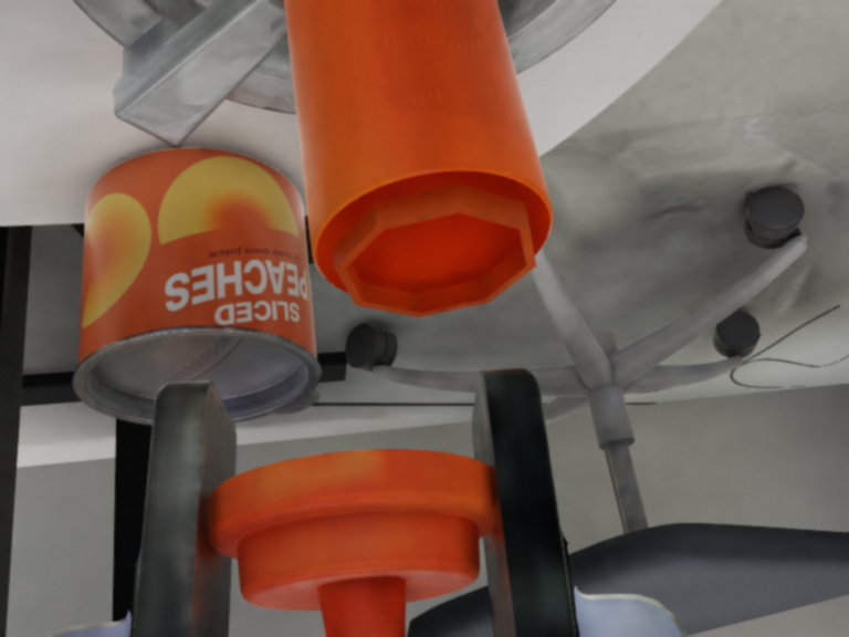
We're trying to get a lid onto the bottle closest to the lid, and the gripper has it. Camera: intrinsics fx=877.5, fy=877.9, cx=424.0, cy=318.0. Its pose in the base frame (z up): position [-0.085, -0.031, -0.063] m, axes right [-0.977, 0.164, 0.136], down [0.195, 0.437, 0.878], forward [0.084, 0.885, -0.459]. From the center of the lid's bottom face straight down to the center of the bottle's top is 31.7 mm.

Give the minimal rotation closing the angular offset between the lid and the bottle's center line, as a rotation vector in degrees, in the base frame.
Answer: [2, -4, 0]
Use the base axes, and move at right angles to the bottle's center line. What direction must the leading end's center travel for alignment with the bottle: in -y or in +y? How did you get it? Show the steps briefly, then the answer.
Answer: Move right ≈ 14.7 mm, along [-0.99, 0.13, 0.00]
Move away from the camera ≈ 3.1 mm, along [0.13, 0.99, 0.00]
y: 14.7 × 0.13 + 3.1 × 0.99 = 5.0 mm
So: +y
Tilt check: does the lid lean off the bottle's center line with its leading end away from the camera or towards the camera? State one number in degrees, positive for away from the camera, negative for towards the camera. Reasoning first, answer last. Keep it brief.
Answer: Leading end at [356, 490]
10 mm back along its center line: [360, 573]
If it were straight, that would be at [364, 572]
The difference has a component of 0.9 px away from the camera
At about 1.88 px/mm, that's 0.9 / 1.88 = 0.5 mm
Its tail end leans asin(0.5 / 10) = 3° that way, so its leading end points towards the camera
So: -3
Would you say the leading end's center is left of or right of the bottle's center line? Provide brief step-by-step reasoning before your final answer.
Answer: Leading end at [356, 490], bottle at [438, 267]
Gap along the axis ≈ 31.7 mm
Pushed straight on, it lands at [333, 270]
Its miss has a component of 103.9 px left
Scale that way ≈ 7.07 px/mm
Offset = 103.9 / 7.07 = 14.7 mm
So: Left
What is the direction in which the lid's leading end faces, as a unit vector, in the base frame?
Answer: [-0.07, -0.04, -1.00]
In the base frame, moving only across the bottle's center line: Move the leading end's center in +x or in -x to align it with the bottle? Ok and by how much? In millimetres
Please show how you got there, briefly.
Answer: Move right ≈ 14.7 mm, along [-0.99, 0.13, 0.00]
Move away from the camera ≈ 3.1 mm, along [0.13, 0.99, 0.00]
x: 14.7 × -0.99 + 3.1 × 0.13 = -14.2 mm
So: 14.2 mm -x
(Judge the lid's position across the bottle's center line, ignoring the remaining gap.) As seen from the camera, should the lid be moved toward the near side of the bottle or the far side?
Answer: far
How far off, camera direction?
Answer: 3.1 mm too close to the camera.
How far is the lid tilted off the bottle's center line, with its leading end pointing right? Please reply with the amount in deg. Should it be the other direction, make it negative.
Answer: 3
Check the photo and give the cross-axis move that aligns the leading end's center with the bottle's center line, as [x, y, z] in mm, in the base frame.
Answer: [-14.2, 5.0, 0.0]
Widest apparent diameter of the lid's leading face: 289 px
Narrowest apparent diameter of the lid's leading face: 72 px
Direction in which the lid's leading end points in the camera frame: [-0.08, -0.90, 0.42]
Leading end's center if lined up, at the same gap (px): [473, 480]
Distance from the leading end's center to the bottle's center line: 15.0 mm
